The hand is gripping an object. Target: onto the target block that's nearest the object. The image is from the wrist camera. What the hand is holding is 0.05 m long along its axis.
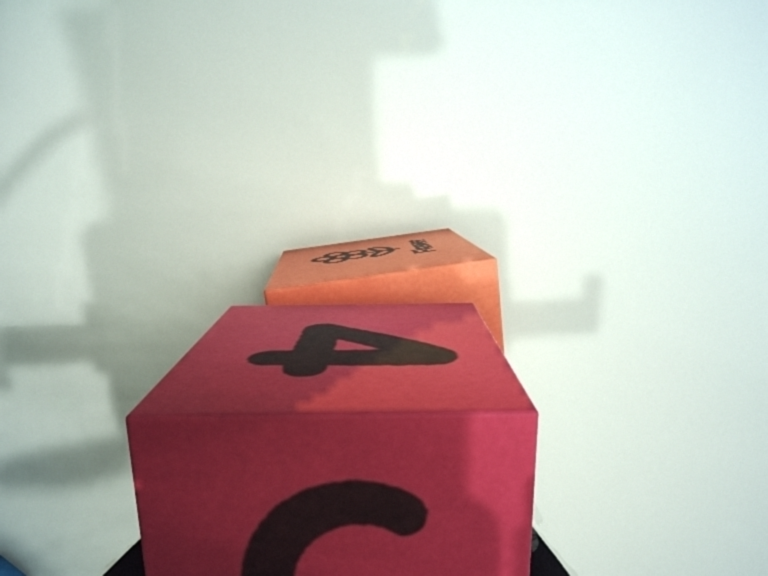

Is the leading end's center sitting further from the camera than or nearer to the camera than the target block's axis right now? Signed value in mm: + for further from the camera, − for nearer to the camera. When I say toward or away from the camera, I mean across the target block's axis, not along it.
+4.0

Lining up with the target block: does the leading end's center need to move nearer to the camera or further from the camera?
nearer

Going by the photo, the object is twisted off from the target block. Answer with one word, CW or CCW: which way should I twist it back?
CCW

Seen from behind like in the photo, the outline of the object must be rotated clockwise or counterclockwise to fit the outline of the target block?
counterclockwise

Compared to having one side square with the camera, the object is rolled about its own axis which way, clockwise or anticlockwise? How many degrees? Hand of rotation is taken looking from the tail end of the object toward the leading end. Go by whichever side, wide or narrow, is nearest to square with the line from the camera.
anticlockwise, 6 deg

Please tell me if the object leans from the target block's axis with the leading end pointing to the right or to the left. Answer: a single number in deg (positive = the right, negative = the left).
+5

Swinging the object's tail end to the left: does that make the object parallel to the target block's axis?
no

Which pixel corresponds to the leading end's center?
(354,414)

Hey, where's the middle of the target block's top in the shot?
(395,381)

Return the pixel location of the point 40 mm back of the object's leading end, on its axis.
(343,537)

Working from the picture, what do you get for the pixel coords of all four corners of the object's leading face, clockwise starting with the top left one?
(230,304), (474,302), (468,514), (246,517)

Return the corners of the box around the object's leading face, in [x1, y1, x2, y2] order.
[230, 302, 474, 517]

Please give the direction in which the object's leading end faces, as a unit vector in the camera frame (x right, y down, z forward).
[-0.01, -0.24, 0.97]

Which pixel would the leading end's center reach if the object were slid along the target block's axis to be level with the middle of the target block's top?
(354,407)

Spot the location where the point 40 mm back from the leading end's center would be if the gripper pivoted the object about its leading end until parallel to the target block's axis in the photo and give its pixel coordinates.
(366,534)

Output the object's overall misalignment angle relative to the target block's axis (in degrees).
5 deg
